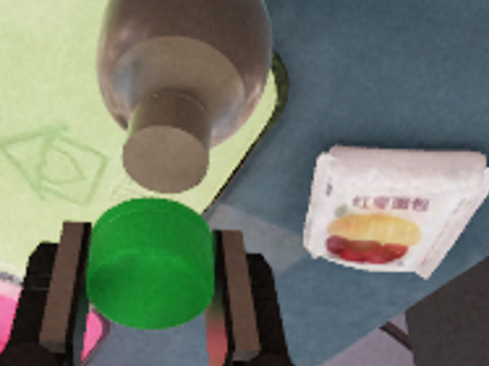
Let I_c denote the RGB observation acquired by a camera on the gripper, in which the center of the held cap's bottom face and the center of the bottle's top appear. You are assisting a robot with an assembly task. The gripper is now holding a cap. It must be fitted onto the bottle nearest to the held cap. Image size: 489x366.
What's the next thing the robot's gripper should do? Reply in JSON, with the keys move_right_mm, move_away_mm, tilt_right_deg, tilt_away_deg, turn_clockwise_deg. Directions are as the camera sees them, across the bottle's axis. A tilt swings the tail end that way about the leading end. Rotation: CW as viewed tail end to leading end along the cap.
{"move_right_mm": -0.1, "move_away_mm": 1.8, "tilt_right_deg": -6, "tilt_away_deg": 4, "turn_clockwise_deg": 0}
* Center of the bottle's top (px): (164, 162)
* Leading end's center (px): (151, 241)
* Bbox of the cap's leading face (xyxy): [91, 195, 212, 280]
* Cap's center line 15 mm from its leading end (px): (150, 287)
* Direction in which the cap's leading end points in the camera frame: [0.01, -0.74, 0.67]
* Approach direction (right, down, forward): [0.12, -0.78, 0.62]
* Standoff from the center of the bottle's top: 32.2 mm
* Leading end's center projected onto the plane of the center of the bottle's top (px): (165, 157)
